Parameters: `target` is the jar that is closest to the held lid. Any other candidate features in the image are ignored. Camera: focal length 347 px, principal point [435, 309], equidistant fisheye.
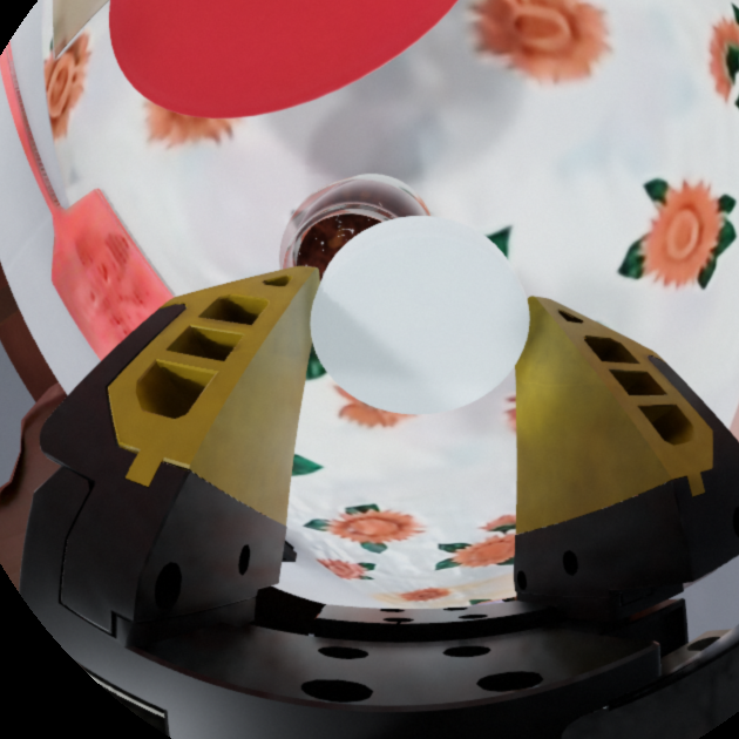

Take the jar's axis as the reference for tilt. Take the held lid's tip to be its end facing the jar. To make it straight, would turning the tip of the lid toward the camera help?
No
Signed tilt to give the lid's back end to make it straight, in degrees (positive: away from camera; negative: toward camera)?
-5°
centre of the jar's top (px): [351, 281]
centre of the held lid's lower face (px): [419, 316]
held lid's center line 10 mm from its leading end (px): [421, 337]
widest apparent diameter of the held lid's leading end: 202 px
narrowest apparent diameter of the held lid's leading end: 173 px
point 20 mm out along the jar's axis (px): [340, 307]
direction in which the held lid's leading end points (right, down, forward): [-0.08, -0.52, 0.85]
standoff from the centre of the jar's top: 25.3 mm
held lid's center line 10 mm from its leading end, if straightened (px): [420, 334]
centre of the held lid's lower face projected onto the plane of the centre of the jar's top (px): [417, 282]
